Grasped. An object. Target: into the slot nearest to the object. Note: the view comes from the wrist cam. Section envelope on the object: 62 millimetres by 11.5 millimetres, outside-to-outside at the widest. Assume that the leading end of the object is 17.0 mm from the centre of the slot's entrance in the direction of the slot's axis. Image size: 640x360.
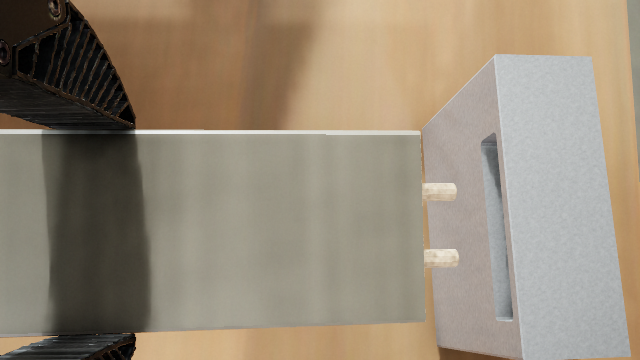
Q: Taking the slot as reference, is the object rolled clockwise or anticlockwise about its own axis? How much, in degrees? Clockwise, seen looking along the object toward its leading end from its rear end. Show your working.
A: Across its leading end, its midline runs from [454, 183] to [457, 266]
Matched to the slot, that would run from [452, 184] to [459, 266]
So it's rolled about 8° clockwise
So: clockwise, 8 degrees
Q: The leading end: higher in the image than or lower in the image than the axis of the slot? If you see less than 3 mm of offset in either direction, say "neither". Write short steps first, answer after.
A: Leading end at [455, 224], slot at [495, 225]
Gap along the axis ≈ 17.0 mm
Pushed straight in, it lands at [504, 224]
Its miss has a component of 1.6 px toward the top of the picture
Scale that way ≈ 2.93 px/mm
Offset = 1.6 / 2.93 = 0.5 mm
So: neither
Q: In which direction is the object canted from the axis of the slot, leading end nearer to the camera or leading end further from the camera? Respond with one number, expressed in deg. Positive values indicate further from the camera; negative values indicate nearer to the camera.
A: 0
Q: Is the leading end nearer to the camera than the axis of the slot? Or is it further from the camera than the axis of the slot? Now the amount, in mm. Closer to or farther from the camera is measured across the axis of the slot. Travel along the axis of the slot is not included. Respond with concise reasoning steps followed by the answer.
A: Leading end at [455, 224], slot at [495, 225]
Gap along the axis ≈ 17.0 mm
Pushed straight in, it lands at [504, 224]
Its miss has a component of 8.7 px nearer to the camera
Scale that way ≈ 1.23 px/mm
Offset = 8.7 / 1.23 = 7.1 mm
So: nearer, 7.1 mm
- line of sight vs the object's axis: 70 degrees
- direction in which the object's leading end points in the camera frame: [0.99, -0.01, 0.12]
